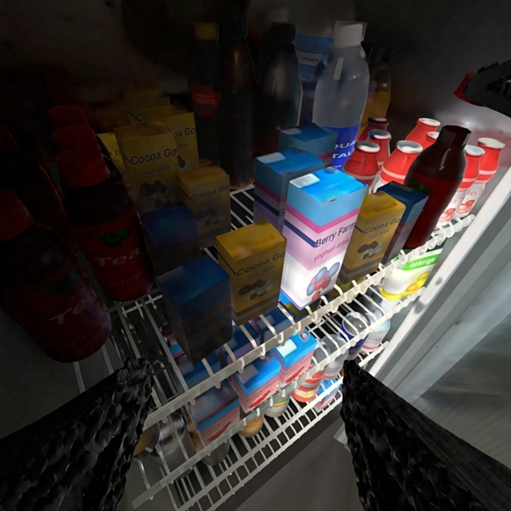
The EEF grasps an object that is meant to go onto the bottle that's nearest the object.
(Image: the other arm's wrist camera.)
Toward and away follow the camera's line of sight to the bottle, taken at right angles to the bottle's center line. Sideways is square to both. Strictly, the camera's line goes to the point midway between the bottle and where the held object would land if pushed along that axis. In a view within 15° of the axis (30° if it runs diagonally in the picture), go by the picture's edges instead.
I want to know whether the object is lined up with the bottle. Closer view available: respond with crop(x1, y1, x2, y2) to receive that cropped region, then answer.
crop(411, 60, 511, 160)
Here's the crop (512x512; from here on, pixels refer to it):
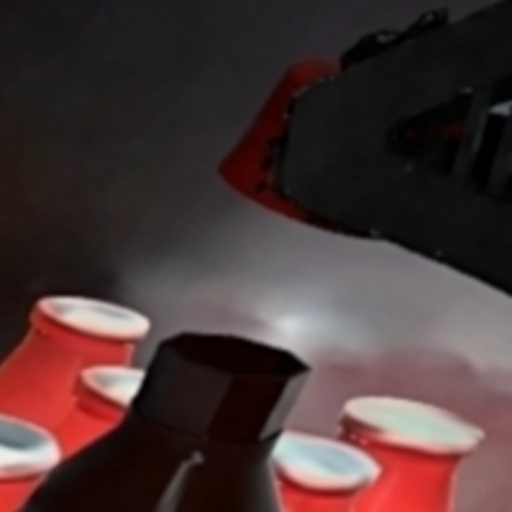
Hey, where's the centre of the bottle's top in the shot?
(233, 354)
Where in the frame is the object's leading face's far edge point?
(321, 175)
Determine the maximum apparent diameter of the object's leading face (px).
198
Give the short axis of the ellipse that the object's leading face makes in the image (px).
51
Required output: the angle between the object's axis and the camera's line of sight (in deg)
77
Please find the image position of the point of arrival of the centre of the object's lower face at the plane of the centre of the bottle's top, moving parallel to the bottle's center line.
(229, 357)
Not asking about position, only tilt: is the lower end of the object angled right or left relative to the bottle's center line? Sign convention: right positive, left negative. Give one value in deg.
-10
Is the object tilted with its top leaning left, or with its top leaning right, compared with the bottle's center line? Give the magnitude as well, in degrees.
10° right
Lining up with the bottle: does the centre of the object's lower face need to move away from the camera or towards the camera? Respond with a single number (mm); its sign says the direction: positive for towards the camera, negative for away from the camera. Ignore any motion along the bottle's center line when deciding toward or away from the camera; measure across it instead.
-2.2
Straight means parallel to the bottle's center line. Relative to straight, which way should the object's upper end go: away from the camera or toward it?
Its upper end should go away from the camera.
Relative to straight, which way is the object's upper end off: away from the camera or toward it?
Its upper end is off toward the camera.
